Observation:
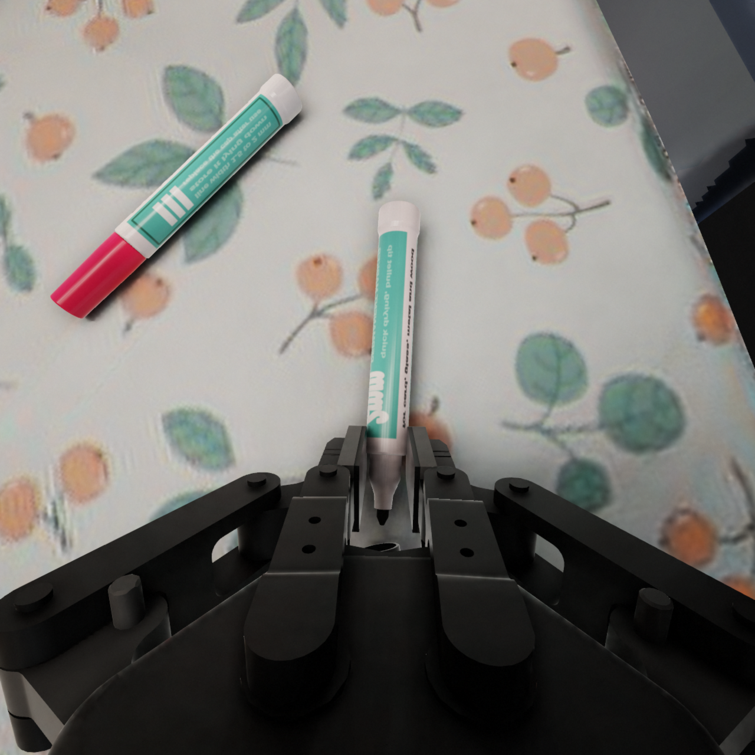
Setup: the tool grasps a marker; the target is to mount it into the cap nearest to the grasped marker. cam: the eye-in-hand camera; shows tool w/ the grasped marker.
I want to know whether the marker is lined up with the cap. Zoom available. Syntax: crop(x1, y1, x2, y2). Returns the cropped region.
crop(300, 420, 440, 560)
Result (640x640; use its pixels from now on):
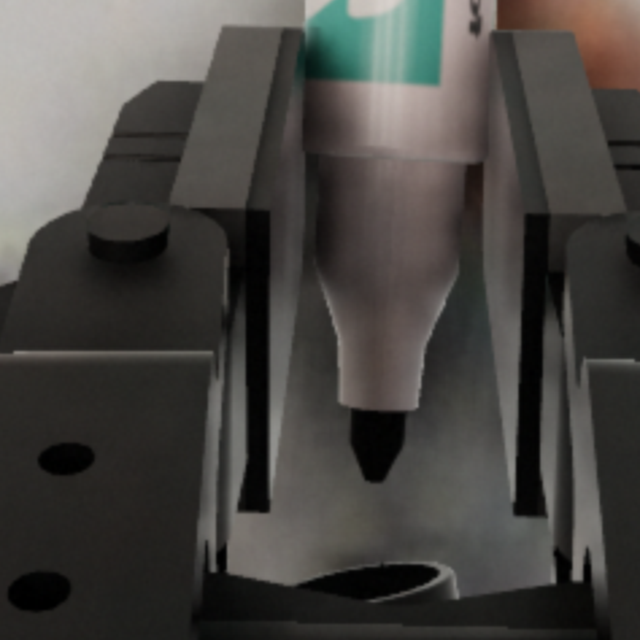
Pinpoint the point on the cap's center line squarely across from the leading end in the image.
(346, 484)
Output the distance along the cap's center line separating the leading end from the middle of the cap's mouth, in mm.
8 mm
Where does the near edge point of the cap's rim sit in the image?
(363, 601)
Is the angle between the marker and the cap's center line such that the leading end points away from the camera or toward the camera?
Away
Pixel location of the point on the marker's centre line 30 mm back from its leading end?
(395, 109)
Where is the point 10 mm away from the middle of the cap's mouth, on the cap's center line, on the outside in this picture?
(342, 456)
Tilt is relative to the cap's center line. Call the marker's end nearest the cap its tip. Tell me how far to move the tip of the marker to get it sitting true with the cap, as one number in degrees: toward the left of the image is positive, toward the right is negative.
-12°
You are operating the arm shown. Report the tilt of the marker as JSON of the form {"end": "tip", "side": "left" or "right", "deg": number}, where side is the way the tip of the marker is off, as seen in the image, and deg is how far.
{"end": "tip", "side": "left", "deg": 12}
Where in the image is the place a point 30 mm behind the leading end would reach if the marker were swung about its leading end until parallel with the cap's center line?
(321, 113)
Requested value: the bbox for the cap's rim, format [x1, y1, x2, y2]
[282, 564, 438, 606]
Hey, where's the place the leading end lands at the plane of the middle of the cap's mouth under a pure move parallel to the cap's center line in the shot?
(388, 580)
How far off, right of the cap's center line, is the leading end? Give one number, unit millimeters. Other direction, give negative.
2
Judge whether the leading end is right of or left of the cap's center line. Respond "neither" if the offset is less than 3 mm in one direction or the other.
neither
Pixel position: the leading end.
(374, 480)
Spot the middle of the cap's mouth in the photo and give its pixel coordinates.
(361, 584)
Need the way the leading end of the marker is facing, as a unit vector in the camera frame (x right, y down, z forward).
[-0.06, 0.99, -0.16]
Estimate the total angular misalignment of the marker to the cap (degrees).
12 degrees
